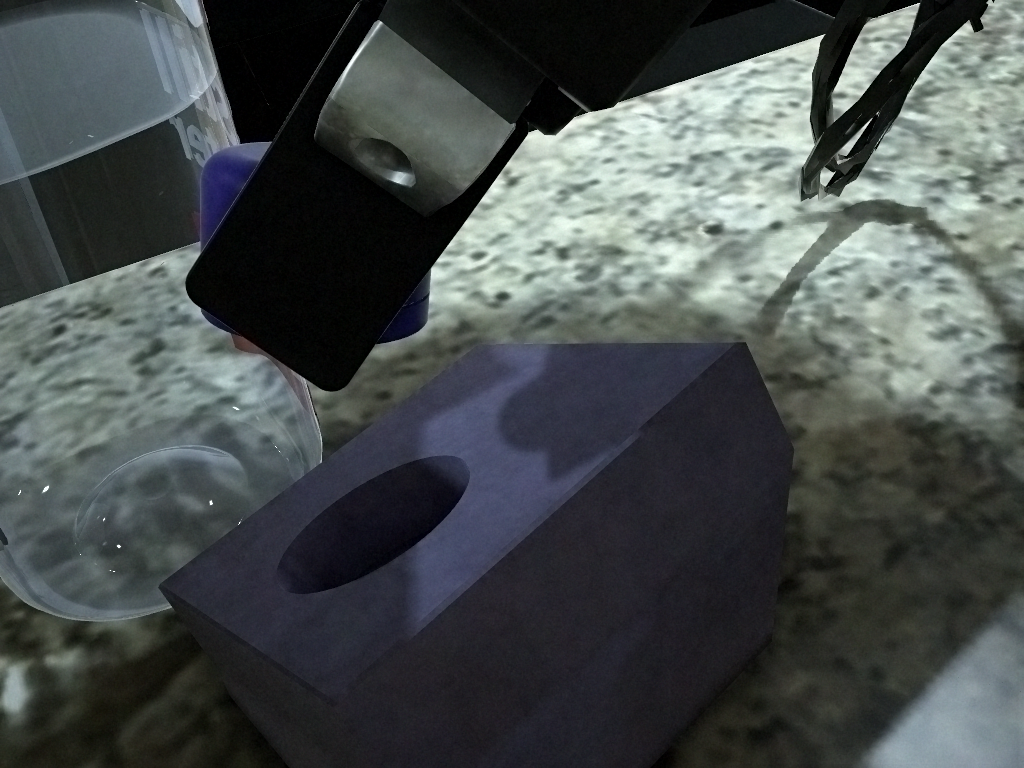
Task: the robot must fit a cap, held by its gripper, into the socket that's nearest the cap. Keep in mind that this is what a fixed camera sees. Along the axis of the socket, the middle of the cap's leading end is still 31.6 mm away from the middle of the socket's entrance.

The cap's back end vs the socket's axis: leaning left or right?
Right
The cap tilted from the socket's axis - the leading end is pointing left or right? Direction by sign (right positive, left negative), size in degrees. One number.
-31.0
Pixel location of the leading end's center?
(316, 313)
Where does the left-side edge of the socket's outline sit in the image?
(276, 580)
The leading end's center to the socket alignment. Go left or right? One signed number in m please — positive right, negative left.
-0.008
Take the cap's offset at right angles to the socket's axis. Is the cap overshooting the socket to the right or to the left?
right
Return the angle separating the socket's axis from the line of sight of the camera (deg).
68.7°
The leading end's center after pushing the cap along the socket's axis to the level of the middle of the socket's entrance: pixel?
(431, 504)
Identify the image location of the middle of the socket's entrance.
(372, 520)
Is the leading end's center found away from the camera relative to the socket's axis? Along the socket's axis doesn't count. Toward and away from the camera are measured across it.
No
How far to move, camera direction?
7 mm away from the camera.
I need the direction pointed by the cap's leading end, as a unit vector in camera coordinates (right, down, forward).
[-0.09, 0.94, 0.33]
